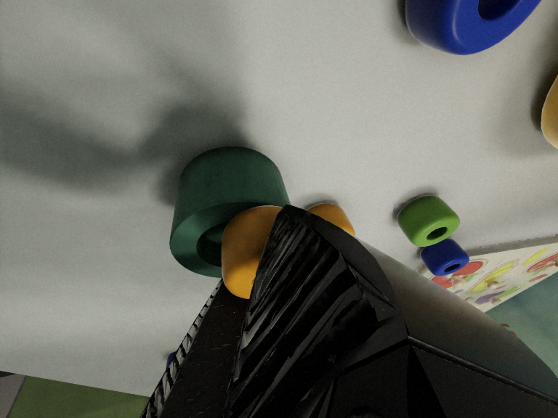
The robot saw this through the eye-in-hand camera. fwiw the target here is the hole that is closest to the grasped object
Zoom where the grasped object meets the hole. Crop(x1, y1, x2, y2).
crop(150, 90, 400, 340)
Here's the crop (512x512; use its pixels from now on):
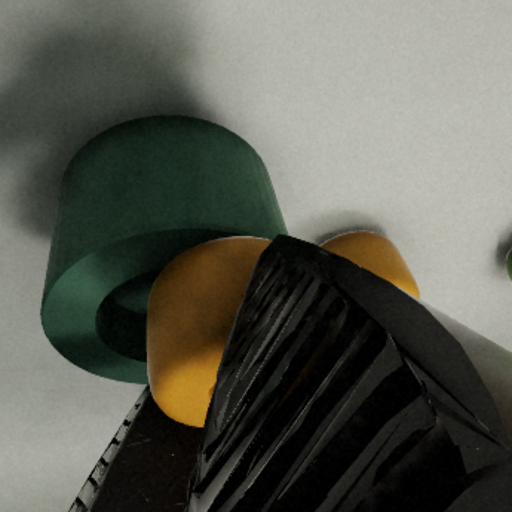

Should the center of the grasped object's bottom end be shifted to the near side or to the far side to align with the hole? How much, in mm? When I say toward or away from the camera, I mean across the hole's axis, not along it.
7 mm to the far side

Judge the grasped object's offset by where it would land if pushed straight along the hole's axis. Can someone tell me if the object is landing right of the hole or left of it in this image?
It's landing right of it.

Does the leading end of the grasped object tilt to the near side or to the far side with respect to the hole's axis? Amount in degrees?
1° to the near side
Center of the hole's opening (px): (181, 320)
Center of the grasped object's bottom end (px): (231, 287)
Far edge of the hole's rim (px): (190, 362)
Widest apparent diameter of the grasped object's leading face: 159 px
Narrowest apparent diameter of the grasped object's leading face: 98 px
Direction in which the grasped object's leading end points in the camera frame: [-0.18, -0.72, 0.67]
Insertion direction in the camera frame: [-0.19, -0.71, 0.68]
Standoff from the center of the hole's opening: 0 mm
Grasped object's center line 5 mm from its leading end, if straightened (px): (235, 311)
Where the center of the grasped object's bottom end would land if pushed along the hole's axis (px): (231, 286)
